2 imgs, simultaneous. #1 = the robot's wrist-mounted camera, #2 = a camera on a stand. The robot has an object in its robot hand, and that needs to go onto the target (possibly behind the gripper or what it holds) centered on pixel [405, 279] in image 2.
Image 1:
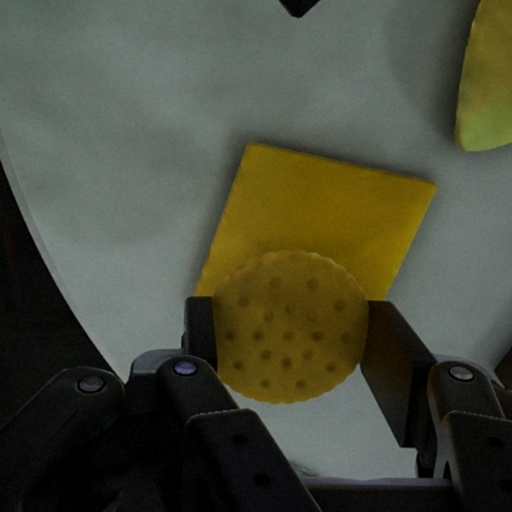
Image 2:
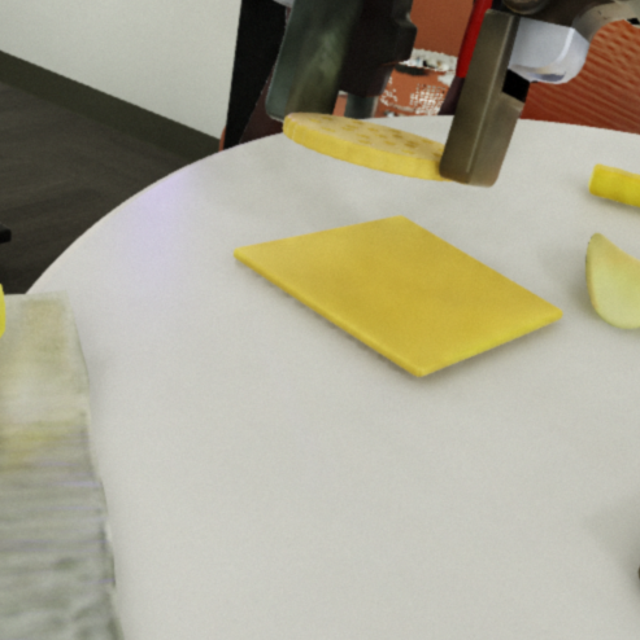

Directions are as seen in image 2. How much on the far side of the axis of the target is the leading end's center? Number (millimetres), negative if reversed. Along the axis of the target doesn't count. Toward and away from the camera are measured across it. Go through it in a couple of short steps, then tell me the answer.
Image 2: leading end at (376, 153), target at (405, 279)
Image 1: leading end at (285, 326), target at (310, 251)
Let g be the gap along the axis, d the offset away from image 2's camera, and s the offset to the right in image 2
s ≈ -14.7 mm
In image 2 it looks 28.5 mm out along the axis: 0.9 g + 0.43 d + 0.02 s = 28.5
In image 1 it looks 16.8 mm out along the axis: 0.58 g - 0.81 d + 0.01 s = 16.8
Solving: g = 31.3 mm, d = 1.5 mm
So: 1.5

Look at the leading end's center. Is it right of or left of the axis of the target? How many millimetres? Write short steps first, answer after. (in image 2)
Leading end at (376, 153), target at (405, 279)
Gap along the axis ≈ 31.1 mm
Pushed straight on, it lands at (351, 263)
Its miss has a component of 55.4 px left
Scale that way ≈ 3.76 px/mm
Offset = 55.4 / 3.76 = 14.7 mm
So: Left, 14.7 mm

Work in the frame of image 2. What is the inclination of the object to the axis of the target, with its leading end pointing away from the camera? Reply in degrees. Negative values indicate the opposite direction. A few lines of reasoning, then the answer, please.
If it were straight, the object would be seen about 73° from end-on
It's seen about 81° from end-on
Its tail end leans 81 - 73 = 8° away from the camera, so its leading end points toward the camera
So: -8
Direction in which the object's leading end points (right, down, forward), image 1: [-0.04, -0.35, 0.94]
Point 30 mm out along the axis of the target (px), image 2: (432, 174)
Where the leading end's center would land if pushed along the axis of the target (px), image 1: (267, 264)

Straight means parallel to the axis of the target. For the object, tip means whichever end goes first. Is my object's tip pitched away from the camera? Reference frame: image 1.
Yes.

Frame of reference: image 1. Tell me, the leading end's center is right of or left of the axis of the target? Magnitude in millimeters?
Left, 14.8 mm

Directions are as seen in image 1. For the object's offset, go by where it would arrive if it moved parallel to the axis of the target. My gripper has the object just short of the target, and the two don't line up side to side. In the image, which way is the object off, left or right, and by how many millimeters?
Left, 14.8 mm
